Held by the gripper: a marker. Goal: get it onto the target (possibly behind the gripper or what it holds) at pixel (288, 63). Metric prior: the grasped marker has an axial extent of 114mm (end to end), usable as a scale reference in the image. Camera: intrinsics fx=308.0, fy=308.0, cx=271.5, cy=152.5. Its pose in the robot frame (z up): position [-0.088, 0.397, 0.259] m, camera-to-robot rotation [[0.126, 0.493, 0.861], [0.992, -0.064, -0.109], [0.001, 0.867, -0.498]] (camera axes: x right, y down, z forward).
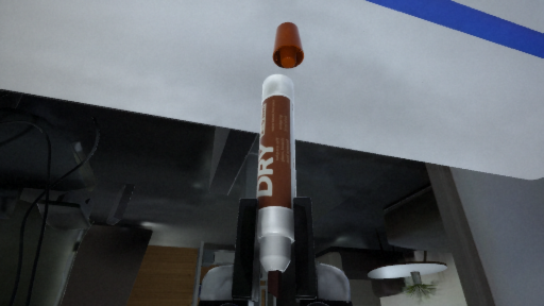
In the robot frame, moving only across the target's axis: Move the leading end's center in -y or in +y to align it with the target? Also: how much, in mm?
+y, 6.6 mm

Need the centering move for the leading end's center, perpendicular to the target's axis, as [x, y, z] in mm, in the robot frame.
[-1.6, 6.6, 0.0]

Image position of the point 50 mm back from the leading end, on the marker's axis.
[276, 155]

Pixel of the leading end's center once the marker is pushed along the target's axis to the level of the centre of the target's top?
[277, 66]

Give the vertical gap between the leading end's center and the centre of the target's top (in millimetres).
15.4 mm

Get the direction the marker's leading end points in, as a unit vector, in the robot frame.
[0.11, 0.01, -0.99]

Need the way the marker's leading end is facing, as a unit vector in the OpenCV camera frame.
[0.02, -0.81, 0.59]

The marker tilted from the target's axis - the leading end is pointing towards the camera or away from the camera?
Away

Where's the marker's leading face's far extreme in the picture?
[278, 96]

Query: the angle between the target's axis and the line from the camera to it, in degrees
44.0 degrees

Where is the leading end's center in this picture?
[278, 85]

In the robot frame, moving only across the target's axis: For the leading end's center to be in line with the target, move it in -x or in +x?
-x
